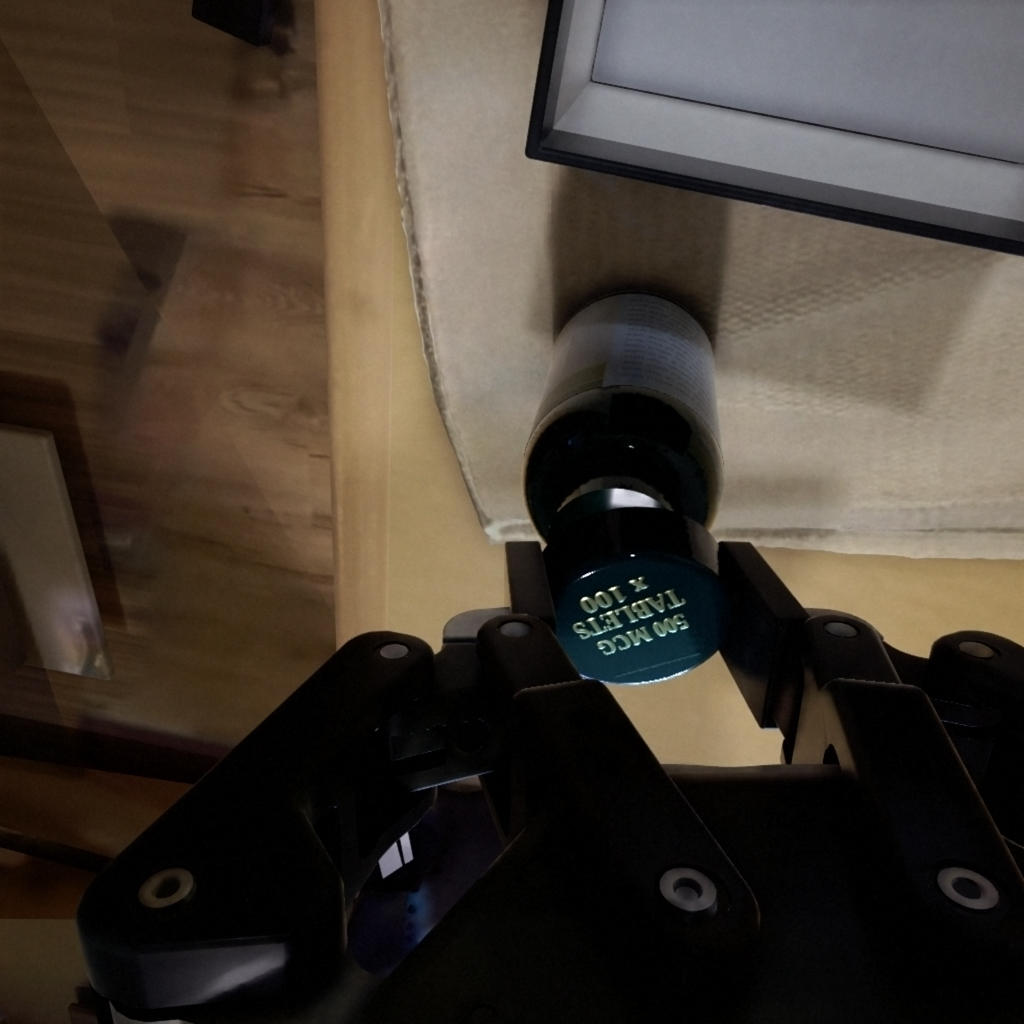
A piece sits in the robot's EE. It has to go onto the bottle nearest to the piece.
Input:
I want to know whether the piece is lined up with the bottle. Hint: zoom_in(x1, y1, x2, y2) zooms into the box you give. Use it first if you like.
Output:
zoom_in(460, 410, 800, 750)
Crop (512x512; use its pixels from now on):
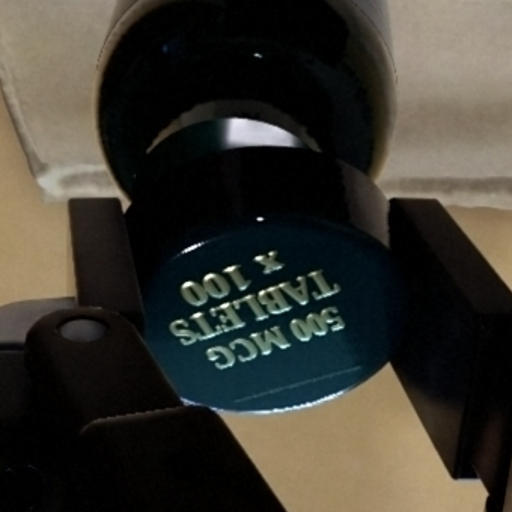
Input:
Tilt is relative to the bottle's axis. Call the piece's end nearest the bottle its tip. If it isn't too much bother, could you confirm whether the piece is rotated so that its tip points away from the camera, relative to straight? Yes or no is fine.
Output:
No
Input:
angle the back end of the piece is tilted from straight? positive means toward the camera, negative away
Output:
-7°
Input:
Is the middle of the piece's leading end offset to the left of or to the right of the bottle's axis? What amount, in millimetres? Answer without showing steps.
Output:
Right, 3.3 mm
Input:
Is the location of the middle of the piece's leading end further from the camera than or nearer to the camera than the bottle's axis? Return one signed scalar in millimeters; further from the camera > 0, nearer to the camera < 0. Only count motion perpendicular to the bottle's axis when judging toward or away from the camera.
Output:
-0.1
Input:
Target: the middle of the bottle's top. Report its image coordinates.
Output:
(233, 205)
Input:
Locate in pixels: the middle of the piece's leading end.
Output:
(253, 250)
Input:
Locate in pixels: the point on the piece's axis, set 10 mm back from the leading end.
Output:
(261, 303)
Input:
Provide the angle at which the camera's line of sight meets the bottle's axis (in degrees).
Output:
36°
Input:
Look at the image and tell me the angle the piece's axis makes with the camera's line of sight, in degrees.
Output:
46°
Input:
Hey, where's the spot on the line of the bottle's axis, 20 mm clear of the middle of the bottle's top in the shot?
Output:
(225, 293)
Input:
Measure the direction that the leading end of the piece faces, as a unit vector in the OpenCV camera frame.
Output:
[0.01, -0.65, 0.76]
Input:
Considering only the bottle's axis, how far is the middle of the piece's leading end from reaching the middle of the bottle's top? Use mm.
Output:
10.3 mm
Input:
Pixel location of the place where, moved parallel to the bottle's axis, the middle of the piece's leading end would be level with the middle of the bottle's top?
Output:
(256, 207)
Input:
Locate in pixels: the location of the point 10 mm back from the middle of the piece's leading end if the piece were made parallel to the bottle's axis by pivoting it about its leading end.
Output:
(250, 296)
